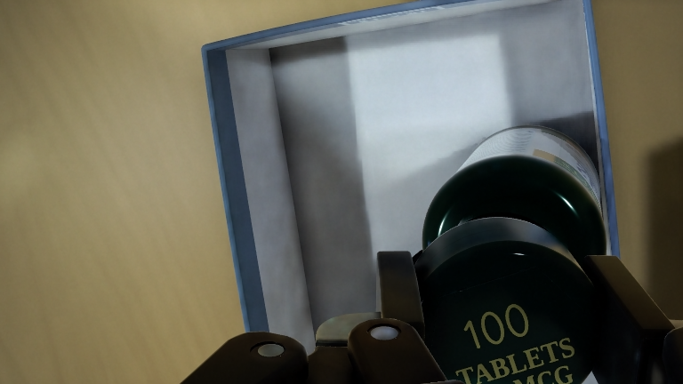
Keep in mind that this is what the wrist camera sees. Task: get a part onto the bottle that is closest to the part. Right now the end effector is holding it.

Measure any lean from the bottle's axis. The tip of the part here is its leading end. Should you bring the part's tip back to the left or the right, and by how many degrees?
The right, 15.3°
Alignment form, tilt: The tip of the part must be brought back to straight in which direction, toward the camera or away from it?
The tip must be brought back 1.6° away from the camera.
